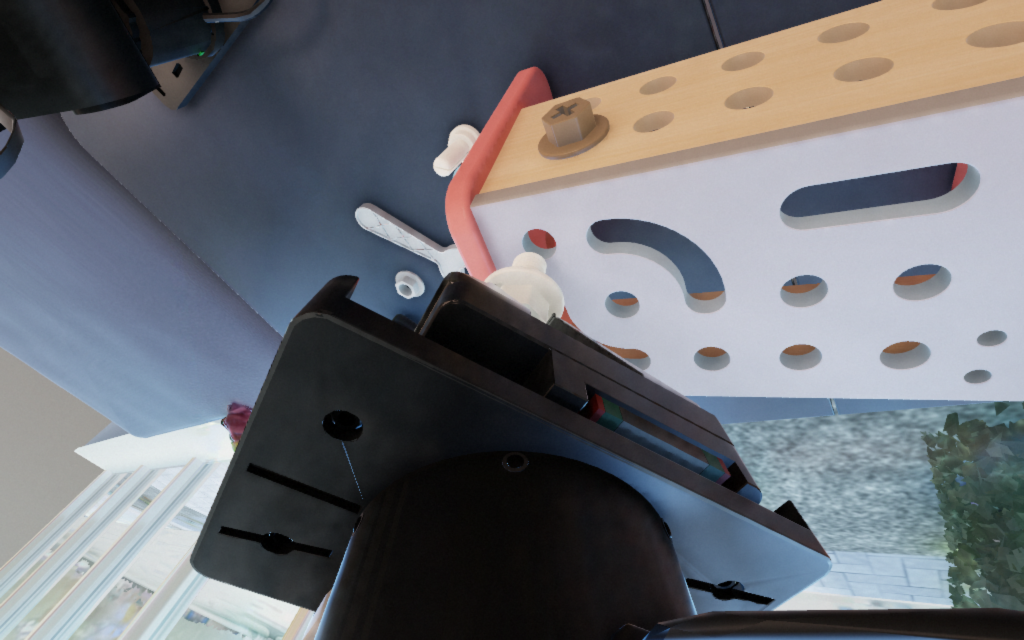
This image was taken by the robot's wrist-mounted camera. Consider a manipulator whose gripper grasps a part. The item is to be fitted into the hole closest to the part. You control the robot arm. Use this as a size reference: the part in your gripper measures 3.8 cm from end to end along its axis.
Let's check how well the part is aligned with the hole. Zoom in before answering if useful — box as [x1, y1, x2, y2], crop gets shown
[460, 190, 580, 310]
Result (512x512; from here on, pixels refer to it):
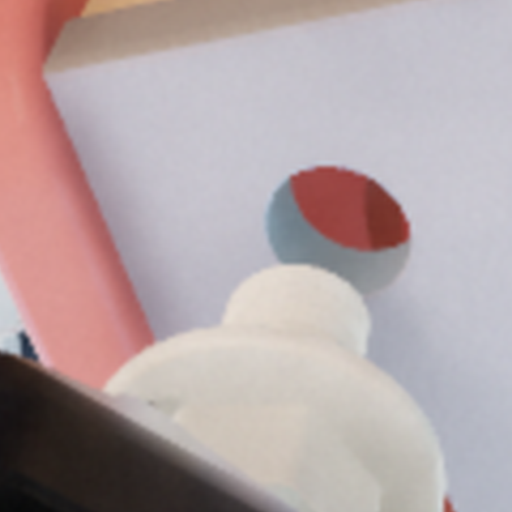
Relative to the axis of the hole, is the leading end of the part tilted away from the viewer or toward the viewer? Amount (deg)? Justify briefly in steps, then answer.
Leading end at (304, 311)
20 mm back along its center line: (276, 437)
If it were straight, that would be at (245, 432)
The difference has a component of 7.9 px toward the viewer
At about 8.02 px/mm, that's 7.9 / 8.02 = 1.0 mm
Its rear end leans asin(1.0 / 20) = 3° that way, so its leading end points away from the viewer
=> Away, 3°
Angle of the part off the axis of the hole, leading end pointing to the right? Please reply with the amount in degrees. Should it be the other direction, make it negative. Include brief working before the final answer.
Leading end at (304, 311)
20 mm back along its center line: (276, 437)
If it were straight, that would be at (245, 432)
The difference has a component of 29.8 px to the right
At about 10.8 px/mm, that's 29.8 / 10.8 = 2.8 mm
Its rear end leans asin(2.8 / 20) = 8° that way, so its leading end points to the left
=> -8
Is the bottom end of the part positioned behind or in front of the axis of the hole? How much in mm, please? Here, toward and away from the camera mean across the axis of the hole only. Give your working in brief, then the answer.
Leading end at (304, 311), hole at (337, 233)
Gap along the axis ≈ 10.3 mm
Pushed straight in, it lands at (331, 255)
Its miss has a component of 22.4 px away from the viewer
Scale that way ≈ 7.93 px/mm
Offset = 22.4 / 7.93 = 2.8 mm
=> Behind, 2.8 mm
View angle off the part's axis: 36°
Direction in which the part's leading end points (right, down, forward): [0.16, -0.67, 0.72]
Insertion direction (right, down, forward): [0.30, -0.65, 0.69]
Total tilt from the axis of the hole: 8°
